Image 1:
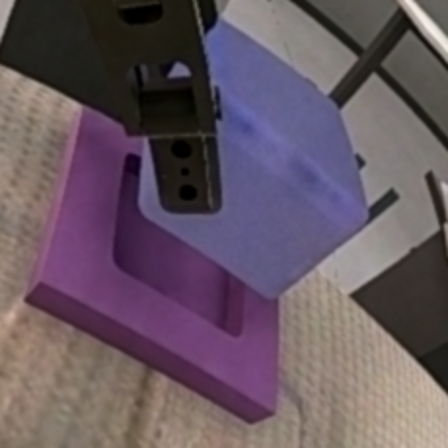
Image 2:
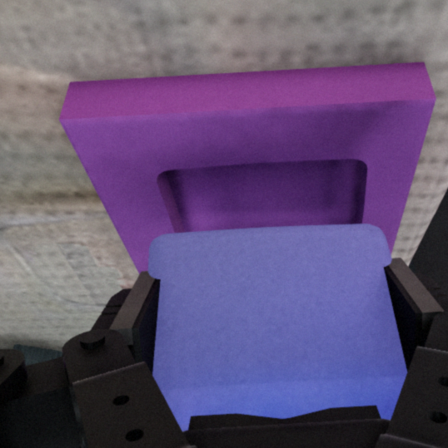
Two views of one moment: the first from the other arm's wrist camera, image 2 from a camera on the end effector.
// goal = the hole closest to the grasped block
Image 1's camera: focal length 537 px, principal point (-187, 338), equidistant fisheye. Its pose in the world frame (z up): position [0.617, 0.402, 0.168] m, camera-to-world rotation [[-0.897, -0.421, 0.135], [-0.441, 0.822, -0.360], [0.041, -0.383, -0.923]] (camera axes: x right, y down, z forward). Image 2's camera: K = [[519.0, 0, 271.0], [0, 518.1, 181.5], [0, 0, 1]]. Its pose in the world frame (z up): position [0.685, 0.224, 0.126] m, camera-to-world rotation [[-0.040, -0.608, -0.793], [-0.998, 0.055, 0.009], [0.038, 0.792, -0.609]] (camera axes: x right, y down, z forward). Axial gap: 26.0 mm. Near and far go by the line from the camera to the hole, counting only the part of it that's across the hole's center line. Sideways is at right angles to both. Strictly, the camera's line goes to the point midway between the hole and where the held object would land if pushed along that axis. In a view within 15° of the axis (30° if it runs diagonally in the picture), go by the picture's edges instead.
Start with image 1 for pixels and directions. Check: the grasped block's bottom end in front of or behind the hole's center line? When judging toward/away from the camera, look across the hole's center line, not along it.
in front
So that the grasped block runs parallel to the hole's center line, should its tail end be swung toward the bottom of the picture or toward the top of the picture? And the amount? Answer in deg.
0°
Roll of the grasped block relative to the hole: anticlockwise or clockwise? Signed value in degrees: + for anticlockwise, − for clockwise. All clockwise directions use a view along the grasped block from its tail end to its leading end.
-2
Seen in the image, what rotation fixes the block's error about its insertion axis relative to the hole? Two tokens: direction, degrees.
anticlockwise 2
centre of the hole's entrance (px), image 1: (185, 237)
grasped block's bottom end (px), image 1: (211, 197)
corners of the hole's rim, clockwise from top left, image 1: (125, 146), (243, 219), (243, 343), (107, 263)
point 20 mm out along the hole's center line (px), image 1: (212, 212)
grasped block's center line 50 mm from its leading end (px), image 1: (285, 115)
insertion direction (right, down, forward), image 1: [-0.04, 0.38, 0.92]
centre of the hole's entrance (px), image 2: (267, 222)
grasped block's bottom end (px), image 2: (270, 278)
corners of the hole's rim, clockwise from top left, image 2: (152, 168), (373, 156), (354, 263), (188, 272)
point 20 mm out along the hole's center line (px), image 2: (269, 269)
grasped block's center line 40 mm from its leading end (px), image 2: (276, 399)
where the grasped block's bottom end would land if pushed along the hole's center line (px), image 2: (267, 215)
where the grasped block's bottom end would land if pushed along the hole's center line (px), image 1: (177, 232)
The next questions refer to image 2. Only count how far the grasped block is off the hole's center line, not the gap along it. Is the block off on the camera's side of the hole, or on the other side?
the camera's side
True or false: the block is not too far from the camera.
True
